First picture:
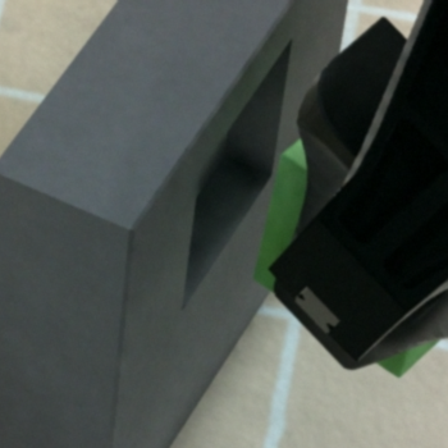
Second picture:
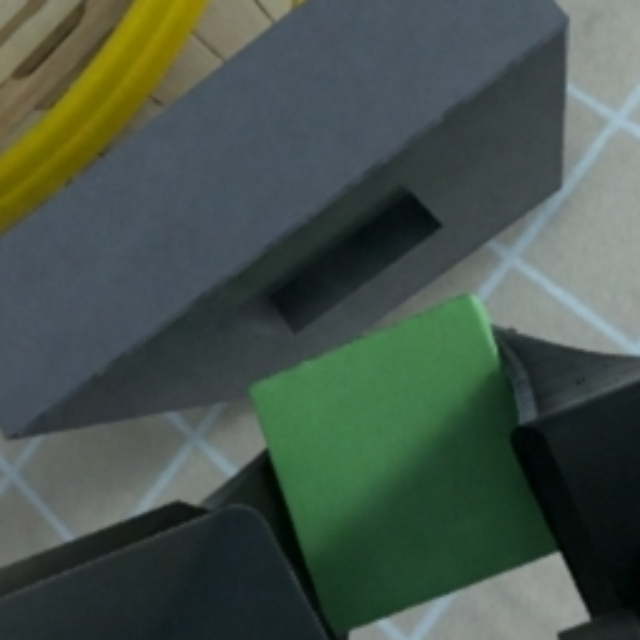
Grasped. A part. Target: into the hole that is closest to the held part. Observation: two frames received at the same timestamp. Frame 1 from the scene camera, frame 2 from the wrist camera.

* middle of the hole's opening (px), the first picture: (236, 175)
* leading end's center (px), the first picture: (321, 169)
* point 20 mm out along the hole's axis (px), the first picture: (333, 215)
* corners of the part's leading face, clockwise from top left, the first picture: (278, 154), (392, 57), (361, 182), (251, 279)
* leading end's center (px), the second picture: (379, 339)
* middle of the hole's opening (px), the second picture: (338, 272)
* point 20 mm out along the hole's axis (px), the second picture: (399, 365)
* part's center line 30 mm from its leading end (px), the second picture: (451, 524)
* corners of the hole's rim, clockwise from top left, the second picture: (199, 333), (402, 182), (444, 226), (293, 336)
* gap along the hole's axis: 15.6 mm
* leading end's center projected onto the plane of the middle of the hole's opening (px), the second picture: (329, 261)
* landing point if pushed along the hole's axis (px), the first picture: (244, 137)
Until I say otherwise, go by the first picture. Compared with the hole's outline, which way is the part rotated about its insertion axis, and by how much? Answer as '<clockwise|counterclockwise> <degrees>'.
clockwise 2
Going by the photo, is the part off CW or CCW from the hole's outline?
It's off 2° CW.
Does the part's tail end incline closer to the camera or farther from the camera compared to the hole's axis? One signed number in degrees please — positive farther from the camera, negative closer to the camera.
-7
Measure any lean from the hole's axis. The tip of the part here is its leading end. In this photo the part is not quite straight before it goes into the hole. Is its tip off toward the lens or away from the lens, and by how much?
Away from the lens, 7°
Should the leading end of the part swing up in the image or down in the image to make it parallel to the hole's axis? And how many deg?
down, 10°
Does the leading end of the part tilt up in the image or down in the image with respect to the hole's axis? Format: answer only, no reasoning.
up
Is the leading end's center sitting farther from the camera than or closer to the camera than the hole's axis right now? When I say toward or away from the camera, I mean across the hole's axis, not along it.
closer
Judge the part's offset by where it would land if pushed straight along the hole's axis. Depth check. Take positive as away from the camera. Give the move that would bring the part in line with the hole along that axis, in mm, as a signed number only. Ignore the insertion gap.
+5.6
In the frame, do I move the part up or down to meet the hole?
down
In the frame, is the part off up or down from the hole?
up
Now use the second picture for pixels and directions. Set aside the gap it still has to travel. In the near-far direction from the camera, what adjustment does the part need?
Move it farther from the camera.
